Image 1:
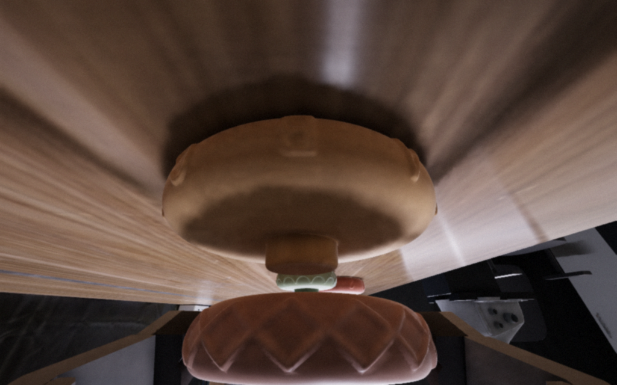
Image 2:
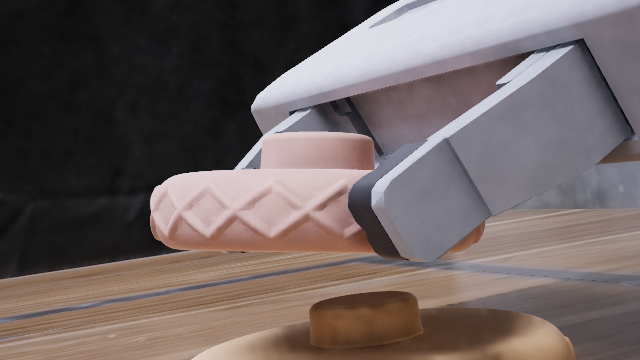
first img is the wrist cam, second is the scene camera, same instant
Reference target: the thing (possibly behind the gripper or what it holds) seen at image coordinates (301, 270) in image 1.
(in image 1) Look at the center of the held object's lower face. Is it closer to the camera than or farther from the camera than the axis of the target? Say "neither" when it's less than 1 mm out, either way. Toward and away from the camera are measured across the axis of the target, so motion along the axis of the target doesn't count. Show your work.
Image 1: leading end at (309, 314), target at (301, 270)
Image 2: leading end at (316, 250), target at (362, 299)
Let g be the gap along the axis, d the offset away from image 1's camera, and s the offset to the right in image 1
s ≈ 2.6 mm
In image 1 it looks 15.1 mm out along the axis: 0.99 g + 0.17 d = 15.1
In image 2 it looks -9.1 mm across the axis (right is positive): -0.9 d + 0.44 s = -9.1
Solving: g = 13.3 mm, d = 11.4 mm
So: farther
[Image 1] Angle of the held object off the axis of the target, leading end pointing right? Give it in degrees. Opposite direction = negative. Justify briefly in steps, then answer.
Leading end at (309, 314)
10 mm back along its center line: (308, 348)
If it were straight, that would be at (309, 348)
The difference has a component of 0.5 px left
At about 2.95 px/mm, that's 0.5 / 2.95 = 0.2 mm
Its rear end leans asin(0.2 / 10) = 1° that way, so its leading end points right
So: +1
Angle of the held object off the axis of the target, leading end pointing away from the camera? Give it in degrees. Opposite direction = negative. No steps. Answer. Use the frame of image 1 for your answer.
+9
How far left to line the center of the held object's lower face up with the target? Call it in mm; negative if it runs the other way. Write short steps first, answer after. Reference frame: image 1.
Leading end at (309, 314), target at (301, 270)
Gap along the axis ≈ 13.4 mm
Pushed straight on, it lands at (308, 275)
Its miss has a component of 6.8 px right
Scale that way ≈ 2.64 px/mm
Offset = 6.8 / 2.64 = 2.6 mm
So: +2.6
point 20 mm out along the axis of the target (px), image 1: (301, 339)
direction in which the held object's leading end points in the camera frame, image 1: [0.00, -0.77, 0.64]
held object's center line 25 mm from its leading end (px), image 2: (318, 142)
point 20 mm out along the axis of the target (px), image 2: (352, 215)
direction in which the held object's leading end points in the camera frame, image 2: [-0.01, 1.00, -0.05]
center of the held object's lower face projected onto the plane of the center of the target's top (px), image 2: (323, 308)
